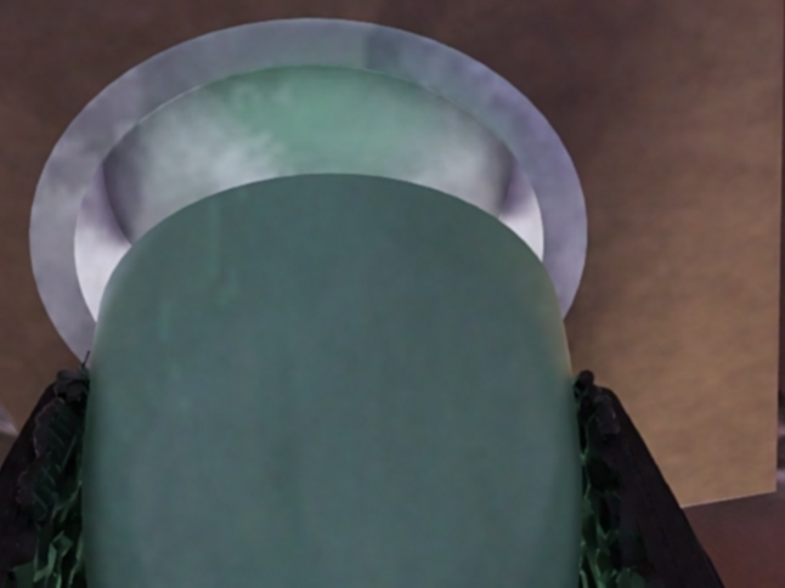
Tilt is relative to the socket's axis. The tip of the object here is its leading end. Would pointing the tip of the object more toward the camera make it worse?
Yes

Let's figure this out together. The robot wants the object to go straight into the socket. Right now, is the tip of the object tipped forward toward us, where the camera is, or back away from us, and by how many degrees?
Forward toward us, 6 degrees.

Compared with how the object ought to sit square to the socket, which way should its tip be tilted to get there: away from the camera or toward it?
Away from the camera

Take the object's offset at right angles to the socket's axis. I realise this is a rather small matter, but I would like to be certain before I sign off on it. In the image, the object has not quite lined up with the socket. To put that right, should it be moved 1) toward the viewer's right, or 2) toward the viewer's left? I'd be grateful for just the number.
2

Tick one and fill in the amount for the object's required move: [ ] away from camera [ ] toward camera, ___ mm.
Toward camera, 3.8 mm

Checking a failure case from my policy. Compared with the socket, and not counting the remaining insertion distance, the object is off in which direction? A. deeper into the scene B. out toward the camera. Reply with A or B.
A
